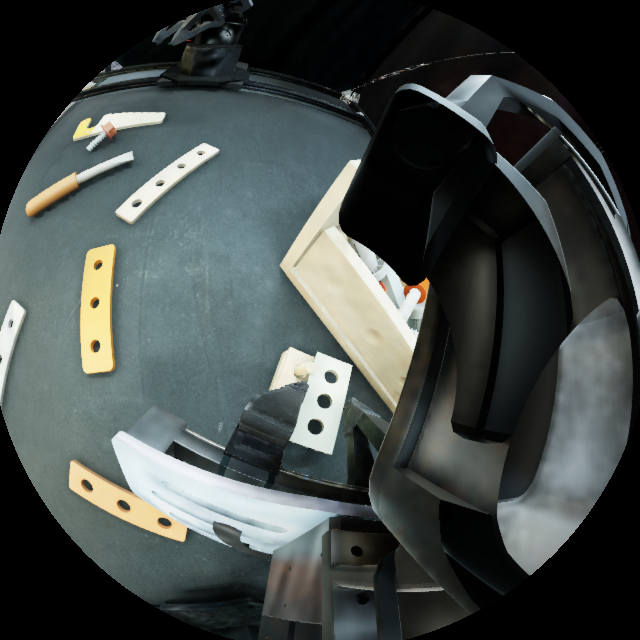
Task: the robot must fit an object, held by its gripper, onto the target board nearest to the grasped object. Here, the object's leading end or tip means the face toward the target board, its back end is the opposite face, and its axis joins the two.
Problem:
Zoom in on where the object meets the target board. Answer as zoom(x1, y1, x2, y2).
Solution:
zoom(190, 290, 390, 490)
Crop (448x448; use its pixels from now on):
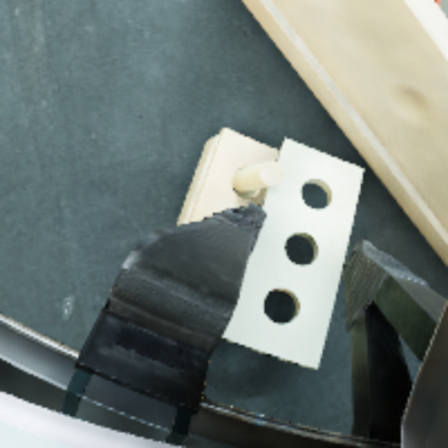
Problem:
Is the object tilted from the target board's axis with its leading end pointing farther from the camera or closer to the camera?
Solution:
farther
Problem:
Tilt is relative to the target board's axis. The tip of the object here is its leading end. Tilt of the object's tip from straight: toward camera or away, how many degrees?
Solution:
Away, 9.2°
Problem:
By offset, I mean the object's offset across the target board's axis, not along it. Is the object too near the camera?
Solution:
No
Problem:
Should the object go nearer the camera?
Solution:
Yes
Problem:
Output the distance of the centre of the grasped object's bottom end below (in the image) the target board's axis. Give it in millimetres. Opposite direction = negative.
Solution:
4
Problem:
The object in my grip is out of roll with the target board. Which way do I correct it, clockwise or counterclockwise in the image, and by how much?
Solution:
Counterclockwise, by 3.0°.
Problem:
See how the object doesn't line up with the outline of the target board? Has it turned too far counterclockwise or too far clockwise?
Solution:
clockwise
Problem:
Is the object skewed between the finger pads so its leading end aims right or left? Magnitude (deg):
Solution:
Hard to tell from this view: somewhere between 26.0° left and 16.0° right. I'd look again from closer, or from another side.
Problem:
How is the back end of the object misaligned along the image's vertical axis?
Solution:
Tilted up
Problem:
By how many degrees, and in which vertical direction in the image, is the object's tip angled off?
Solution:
15.3° down
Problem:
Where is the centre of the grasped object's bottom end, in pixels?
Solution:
x=296, y=250
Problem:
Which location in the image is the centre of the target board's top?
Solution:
x=230, y=234
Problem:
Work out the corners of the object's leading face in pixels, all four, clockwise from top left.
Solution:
x=281, y=142, x=360, y=173, x=313, y=369, x=217, y=339
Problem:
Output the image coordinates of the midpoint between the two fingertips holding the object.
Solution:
x=303, y=236
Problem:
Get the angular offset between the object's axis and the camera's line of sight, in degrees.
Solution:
22.8°
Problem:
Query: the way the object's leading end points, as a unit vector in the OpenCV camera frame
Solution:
[-0.30, 0.54, 0.78]
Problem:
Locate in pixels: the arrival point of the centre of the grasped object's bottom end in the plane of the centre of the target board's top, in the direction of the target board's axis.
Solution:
x=269, y=248
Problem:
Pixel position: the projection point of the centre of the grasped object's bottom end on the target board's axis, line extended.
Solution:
x=252, y=236
